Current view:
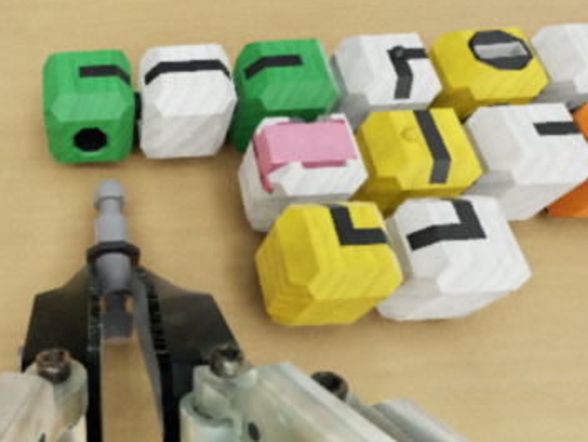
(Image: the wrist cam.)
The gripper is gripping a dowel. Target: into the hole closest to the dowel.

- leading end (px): x=108, y=186
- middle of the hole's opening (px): x=90, y=141
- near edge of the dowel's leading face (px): x=108, y=177
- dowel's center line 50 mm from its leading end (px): x=117, y=333
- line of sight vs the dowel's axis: 52°

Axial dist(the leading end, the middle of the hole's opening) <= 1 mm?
no
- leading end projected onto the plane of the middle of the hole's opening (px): x=106, y=146

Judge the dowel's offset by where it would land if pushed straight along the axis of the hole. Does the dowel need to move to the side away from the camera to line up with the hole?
No

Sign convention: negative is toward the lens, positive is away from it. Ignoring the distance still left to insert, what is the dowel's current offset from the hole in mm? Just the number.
2.8

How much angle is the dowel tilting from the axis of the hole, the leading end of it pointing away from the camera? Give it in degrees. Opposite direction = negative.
+1

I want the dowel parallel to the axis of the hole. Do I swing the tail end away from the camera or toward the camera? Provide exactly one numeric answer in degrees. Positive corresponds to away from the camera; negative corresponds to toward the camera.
+1

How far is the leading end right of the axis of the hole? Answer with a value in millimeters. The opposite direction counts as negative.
+5.1
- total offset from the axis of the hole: 5.8 mm
